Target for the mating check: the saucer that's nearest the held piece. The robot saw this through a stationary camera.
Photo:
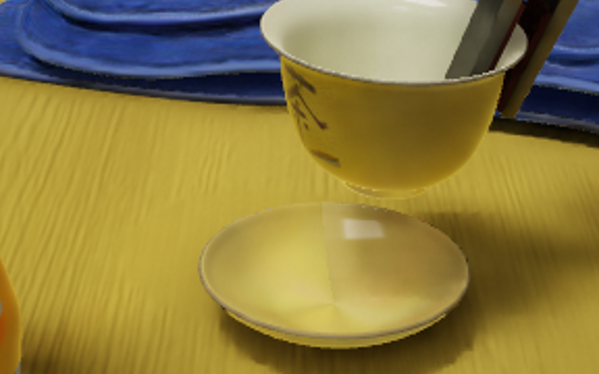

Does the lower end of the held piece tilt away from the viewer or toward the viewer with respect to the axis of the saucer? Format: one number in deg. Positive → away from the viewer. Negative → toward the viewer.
0
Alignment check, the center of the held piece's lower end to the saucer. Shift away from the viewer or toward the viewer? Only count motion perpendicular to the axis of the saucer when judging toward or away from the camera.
Toward
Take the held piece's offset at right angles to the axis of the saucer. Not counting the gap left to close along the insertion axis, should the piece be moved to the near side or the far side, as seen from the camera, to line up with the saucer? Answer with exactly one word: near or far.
near
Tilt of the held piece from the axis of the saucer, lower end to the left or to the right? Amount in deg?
Left, 1°
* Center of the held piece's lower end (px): (385, 178)
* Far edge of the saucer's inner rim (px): (339, 203)
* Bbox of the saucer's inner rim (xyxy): [204, 203, 463, 332]
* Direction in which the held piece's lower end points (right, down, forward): [-0.08, 0.81, 0.58]
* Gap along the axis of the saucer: 24 mm
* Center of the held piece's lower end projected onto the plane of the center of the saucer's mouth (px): (383, 236)
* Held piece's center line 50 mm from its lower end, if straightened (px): (392, 44)
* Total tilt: 1°
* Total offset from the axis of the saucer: 28 mm
